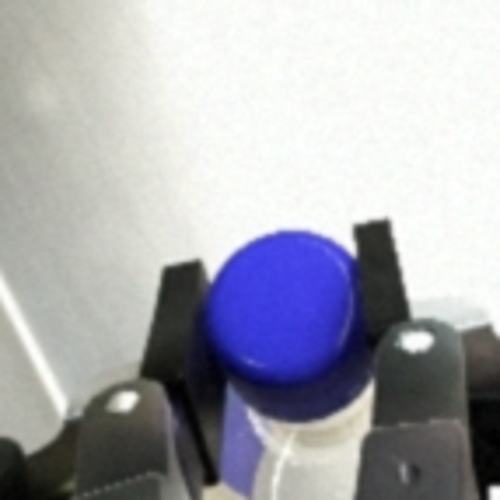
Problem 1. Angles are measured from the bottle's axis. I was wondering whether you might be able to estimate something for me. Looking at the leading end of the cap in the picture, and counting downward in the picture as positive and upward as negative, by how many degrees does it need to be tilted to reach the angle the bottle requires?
-7.3°
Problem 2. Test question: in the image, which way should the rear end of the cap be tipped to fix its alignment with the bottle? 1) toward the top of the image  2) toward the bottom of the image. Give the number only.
2
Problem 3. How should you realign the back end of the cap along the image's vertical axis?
Tilt it down
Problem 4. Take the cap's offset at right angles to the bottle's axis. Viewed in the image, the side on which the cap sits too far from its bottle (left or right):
Left
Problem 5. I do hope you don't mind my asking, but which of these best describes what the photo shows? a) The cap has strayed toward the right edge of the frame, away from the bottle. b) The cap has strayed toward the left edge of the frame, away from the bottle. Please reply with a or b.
b
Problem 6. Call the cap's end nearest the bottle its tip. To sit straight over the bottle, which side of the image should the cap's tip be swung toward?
Left
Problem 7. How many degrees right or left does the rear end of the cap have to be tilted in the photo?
4.2° right.
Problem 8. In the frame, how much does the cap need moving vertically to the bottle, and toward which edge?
2 mm, toward the bottom edge
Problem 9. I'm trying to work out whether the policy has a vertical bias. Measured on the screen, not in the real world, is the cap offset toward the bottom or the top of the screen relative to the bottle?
Top
